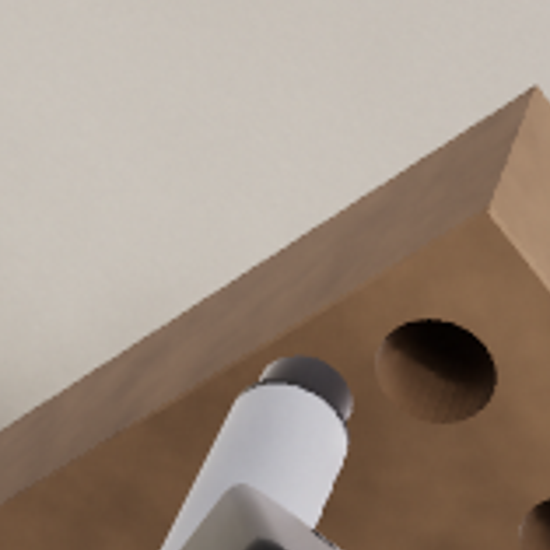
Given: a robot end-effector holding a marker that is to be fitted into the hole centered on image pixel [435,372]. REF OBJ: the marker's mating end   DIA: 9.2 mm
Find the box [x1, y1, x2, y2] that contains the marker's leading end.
[261, 350, 353, 431]
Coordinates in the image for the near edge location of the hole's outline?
(456, 324)
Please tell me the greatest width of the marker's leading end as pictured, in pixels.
96
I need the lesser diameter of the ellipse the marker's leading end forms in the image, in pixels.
77
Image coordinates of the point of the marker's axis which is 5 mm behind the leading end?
(289, 429)
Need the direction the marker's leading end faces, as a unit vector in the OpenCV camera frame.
[0.31, -0.68, 0.67]
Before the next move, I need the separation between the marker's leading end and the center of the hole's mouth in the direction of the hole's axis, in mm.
15
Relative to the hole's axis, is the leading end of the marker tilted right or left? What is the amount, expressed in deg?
1 deg right
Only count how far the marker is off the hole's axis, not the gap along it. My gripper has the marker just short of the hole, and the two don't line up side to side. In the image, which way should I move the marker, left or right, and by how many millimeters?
Right, 9 mm
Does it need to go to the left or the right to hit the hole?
right
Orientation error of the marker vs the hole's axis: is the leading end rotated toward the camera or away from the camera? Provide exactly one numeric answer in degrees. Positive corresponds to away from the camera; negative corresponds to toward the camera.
0
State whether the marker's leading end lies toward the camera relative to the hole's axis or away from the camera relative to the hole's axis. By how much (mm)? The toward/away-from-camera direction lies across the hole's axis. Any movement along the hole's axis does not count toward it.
5 mm toward
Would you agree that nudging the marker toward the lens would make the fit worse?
Yes
